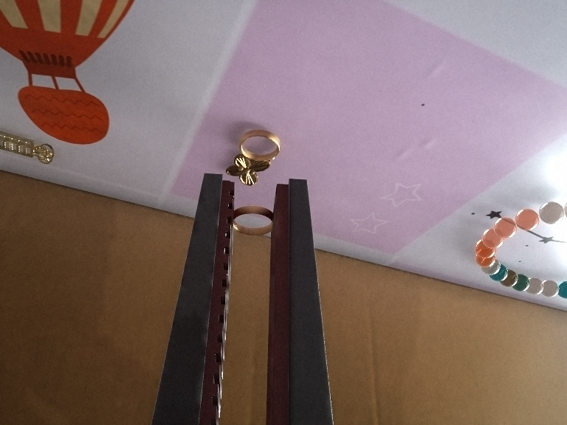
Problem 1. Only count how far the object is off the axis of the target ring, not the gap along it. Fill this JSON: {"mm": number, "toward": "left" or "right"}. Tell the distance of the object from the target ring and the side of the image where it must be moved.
{"mm": 0.8, "toward": "right"}
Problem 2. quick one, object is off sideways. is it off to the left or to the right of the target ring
to the left
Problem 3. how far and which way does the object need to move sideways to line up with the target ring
0.8 mm right
